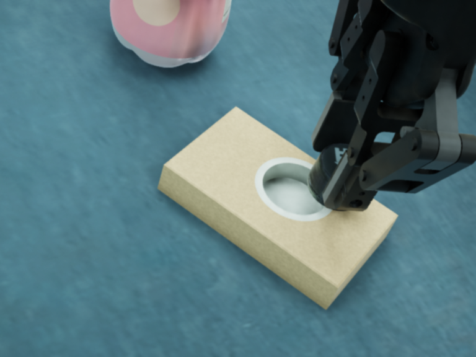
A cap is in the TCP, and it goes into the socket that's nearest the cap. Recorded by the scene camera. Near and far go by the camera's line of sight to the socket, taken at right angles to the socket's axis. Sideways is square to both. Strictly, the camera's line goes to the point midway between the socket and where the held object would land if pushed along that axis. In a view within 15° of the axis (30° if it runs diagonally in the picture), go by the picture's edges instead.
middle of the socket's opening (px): (295, 188)
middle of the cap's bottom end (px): (335, 187)
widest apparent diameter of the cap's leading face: 60 px
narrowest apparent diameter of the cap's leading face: 44 px
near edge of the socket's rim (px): (285, 210)
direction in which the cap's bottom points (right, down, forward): [-0.25, 0.60, 0.76]
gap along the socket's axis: 2.9 mm
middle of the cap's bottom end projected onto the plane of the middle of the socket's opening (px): (333, 191)
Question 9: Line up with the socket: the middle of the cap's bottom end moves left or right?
left
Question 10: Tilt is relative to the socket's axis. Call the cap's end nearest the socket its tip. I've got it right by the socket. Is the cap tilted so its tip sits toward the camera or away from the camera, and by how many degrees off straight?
Tip away from the camera, 4°
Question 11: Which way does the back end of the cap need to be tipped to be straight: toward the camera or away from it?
The back end needs to be tipped away from the camera.
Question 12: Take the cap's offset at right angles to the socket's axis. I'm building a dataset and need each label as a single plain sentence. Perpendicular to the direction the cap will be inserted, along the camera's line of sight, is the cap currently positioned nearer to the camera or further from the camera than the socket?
It is positioned further from the camera.
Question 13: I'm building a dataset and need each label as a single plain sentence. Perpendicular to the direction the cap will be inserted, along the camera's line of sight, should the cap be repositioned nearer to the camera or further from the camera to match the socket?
It should be repositioned nearer to the camera.
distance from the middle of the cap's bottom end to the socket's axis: 20.5 mm
